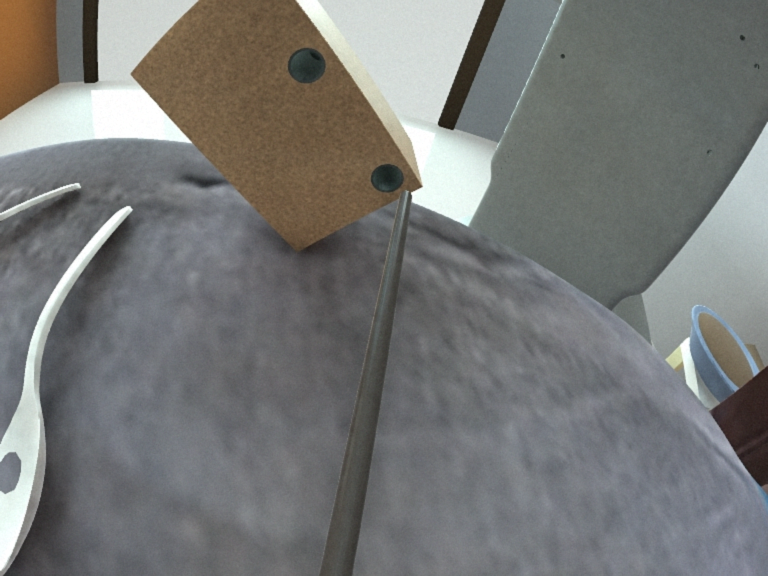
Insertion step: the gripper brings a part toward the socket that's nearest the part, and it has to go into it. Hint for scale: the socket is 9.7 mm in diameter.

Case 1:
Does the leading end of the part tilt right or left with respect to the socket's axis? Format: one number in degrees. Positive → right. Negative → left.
10
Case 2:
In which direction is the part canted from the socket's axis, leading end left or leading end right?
Right
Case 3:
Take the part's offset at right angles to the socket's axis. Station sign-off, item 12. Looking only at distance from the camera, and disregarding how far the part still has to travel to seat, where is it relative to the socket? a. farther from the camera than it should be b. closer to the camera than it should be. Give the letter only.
b
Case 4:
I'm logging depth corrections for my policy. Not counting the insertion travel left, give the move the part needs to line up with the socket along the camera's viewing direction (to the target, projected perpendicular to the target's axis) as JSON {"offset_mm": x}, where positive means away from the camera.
{"offset_mm": 1.0}
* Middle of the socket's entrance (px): (387, 178)
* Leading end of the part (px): (406, 194)
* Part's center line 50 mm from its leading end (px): (384, 316)
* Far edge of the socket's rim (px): (388, 190)
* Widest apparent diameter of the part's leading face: 13 px
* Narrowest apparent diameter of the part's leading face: 11 px
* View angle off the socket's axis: 29°
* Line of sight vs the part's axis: 31°
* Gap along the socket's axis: 13.9 mm
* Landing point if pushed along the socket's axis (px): (402, 174)
